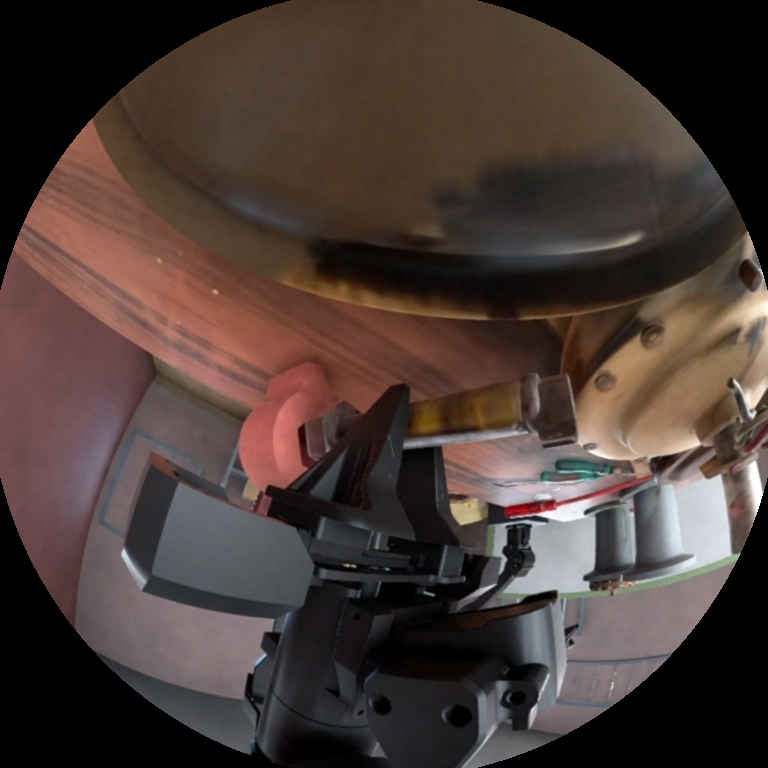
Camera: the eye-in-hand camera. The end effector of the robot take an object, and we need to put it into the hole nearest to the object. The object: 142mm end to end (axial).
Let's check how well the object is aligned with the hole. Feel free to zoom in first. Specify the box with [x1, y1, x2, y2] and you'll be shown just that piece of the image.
[220, 180, 620, 580]
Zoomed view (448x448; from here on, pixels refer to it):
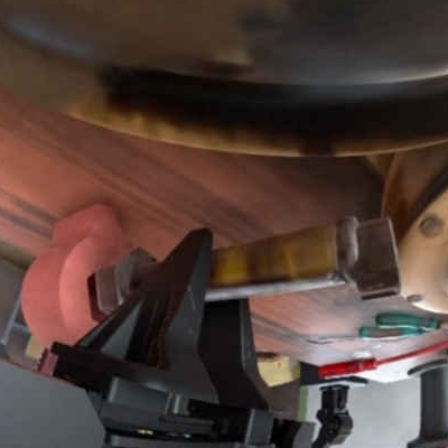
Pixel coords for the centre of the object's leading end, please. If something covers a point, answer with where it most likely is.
(122,288)
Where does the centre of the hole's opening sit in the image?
(115,296)
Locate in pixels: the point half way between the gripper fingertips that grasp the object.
(214,243)
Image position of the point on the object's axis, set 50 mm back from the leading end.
(188,279)
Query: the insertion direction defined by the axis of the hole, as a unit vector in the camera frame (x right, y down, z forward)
[-0.81, 0.23, 0.55]
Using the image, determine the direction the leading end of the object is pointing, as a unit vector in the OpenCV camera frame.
[-0.76, 0.22, 0.61]
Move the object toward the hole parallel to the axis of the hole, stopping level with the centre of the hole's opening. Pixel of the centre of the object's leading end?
(117,288)
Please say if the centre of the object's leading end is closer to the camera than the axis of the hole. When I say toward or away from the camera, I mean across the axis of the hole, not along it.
no
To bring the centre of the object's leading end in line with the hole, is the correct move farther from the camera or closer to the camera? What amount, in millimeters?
closer, 2.7 mm
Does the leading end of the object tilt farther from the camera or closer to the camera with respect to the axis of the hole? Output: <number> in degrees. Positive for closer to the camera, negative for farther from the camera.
-4.5
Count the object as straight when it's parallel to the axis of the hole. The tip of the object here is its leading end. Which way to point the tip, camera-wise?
Toward the camera.
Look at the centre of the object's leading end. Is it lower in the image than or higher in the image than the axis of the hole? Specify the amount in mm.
higher, 4.1 mm
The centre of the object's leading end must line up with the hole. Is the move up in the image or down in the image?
down
